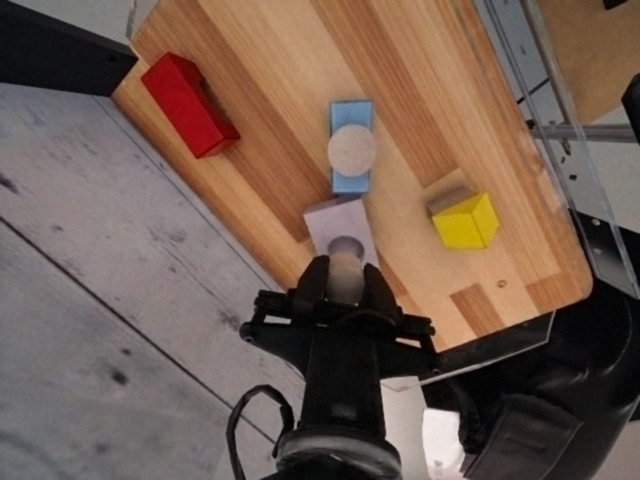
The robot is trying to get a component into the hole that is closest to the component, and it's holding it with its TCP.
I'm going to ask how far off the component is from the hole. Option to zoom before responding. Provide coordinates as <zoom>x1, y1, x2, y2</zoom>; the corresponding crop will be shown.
<zoom>290, 220, 390, 320</zoom>
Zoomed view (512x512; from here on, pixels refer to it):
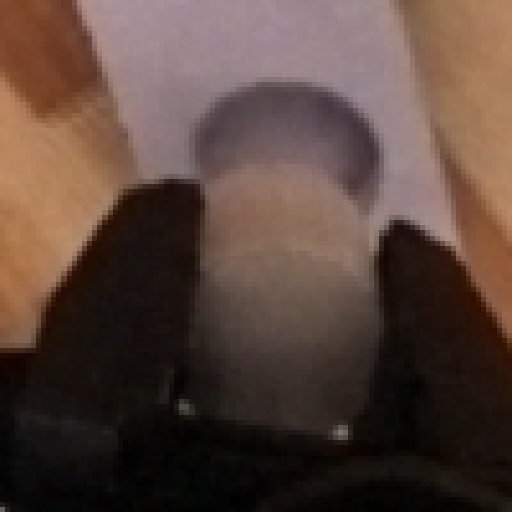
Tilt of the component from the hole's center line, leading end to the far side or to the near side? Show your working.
If it were straight, the component would be seen about 31° from end-on
It's seen about 25° from end-on
Its back end leans 31 - 25 = 6° to the near side, so its leading end points to the far side
=> Far side
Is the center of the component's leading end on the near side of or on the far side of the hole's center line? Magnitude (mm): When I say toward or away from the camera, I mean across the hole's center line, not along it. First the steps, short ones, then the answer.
Leading end at x=273, y=250, hole at x=283, y=170
Gap along the axis ≈ 24.1 mm
Pushed straight in, it lands at x=278, y=174
Its miss has a component of 4.5 px to the far side
Scale that way ≈ 5.35 px/mm
Offset = 4.5 / 5.35 = 0.8 mm
=> Far side, 0.8 mm
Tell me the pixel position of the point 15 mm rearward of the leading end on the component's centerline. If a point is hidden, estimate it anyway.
x=274, y=297
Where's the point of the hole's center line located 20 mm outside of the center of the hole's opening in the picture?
x=279, y=231
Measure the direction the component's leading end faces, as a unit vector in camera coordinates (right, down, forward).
[0.08, -0.31, 0.95]
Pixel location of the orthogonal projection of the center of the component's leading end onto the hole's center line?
x=278, y=245
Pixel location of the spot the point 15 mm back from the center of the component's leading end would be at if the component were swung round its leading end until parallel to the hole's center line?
x=269, y=307
